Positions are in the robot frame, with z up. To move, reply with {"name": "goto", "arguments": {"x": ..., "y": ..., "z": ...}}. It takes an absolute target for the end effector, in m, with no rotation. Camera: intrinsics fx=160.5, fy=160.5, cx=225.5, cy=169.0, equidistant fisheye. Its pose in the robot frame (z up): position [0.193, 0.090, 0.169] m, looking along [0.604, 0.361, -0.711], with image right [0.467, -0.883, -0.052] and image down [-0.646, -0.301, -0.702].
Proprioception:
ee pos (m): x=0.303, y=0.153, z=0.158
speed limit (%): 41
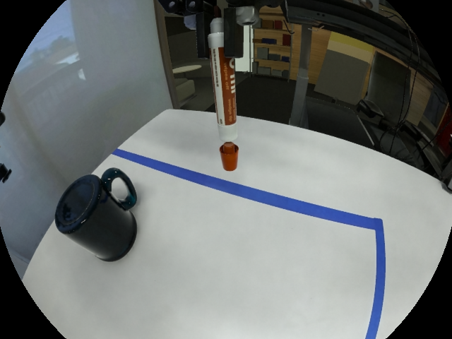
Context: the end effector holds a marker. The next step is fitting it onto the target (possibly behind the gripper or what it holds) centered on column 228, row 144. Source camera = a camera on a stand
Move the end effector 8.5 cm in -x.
{"name": "goto", "arguments": {"x": 0.218, "y": 0.153, "z": 0.158}}
